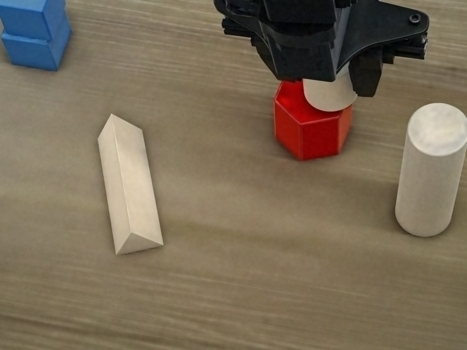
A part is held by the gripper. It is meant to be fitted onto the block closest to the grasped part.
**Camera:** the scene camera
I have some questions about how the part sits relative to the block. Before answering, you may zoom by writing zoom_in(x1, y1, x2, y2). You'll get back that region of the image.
zoom_in(200, 0, 410, 210)
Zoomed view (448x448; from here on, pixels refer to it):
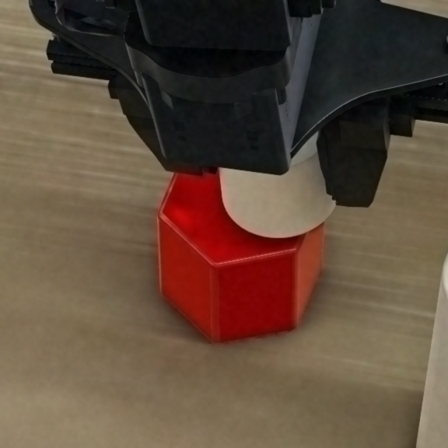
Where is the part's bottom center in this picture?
[280, 191]
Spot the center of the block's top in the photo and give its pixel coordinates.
[241, 198]
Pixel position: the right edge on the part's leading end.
[339, 188]
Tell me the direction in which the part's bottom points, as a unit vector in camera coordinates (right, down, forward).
[0.13, 0.54, 0.83]
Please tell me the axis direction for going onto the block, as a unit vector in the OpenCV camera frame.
[0.07, 0.47, 0.88]
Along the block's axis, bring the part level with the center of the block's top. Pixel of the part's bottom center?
[280, 203]
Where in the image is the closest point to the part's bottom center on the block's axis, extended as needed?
[241, 185]
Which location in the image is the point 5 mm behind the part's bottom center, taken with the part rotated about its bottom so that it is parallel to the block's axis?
[280, 180]
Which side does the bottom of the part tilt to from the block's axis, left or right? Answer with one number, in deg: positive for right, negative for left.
+3
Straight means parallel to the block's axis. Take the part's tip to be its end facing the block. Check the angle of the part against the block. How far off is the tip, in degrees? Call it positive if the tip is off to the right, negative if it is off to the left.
+3°
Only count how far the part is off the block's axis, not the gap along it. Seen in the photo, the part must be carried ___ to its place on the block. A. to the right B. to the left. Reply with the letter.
B
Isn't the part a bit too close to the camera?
Yes
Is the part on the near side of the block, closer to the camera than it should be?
Yes
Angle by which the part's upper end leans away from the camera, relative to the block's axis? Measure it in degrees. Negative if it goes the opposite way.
+4
